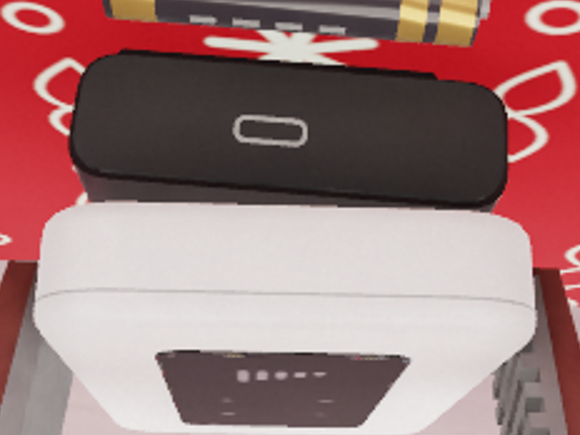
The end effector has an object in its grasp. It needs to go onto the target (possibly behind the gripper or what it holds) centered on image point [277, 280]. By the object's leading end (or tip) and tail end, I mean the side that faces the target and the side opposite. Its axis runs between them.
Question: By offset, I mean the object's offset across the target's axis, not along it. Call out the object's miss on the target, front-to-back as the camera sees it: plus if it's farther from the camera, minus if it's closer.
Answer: -3.5 mm
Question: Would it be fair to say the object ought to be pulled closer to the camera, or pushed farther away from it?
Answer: pushed
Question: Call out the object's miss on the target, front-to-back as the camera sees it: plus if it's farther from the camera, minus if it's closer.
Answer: -3.5 mm
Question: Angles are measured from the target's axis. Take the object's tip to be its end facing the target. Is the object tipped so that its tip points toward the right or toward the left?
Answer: Its tip points toward the left.
